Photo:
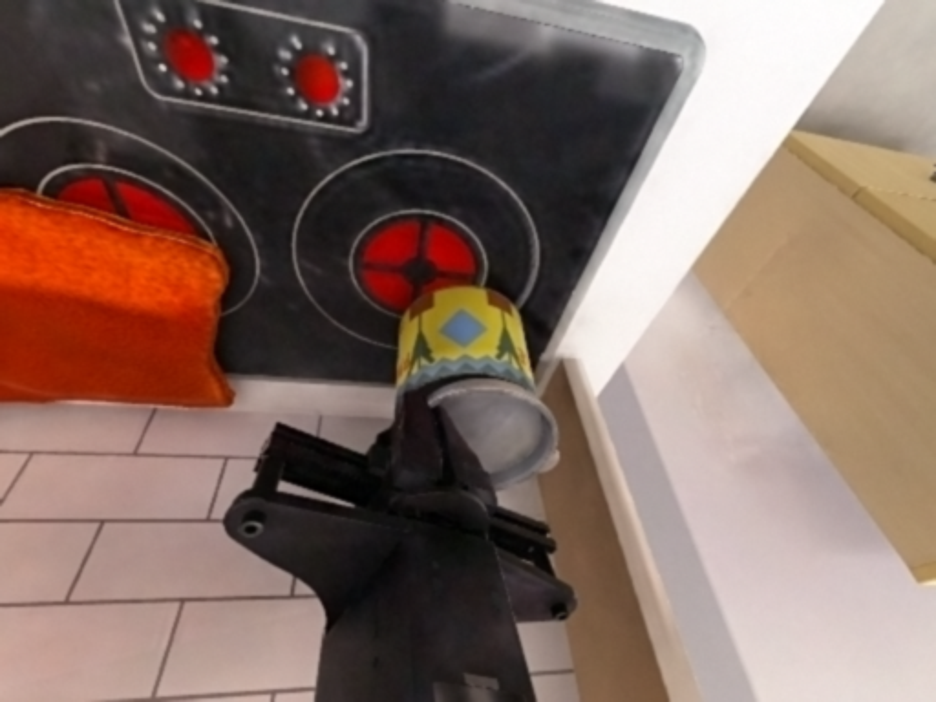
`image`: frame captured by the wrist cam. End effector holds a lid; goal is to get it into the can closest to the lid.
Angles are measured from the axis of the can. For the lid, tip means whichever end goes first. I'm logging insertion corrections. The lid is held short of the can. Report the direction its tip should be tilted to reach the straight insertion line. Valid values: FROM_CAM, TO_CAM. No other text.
TO_CAM

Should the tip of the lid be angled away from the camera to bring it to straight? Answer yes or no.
no

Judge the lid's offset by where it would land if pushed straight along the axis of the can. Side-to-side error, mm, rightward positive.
5 mm

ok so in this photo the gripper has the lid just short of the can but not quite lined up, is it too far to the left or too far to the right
too far to the right

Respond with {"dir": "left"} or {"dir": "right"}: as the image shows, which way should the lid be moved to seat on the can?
{"dir": "left"}
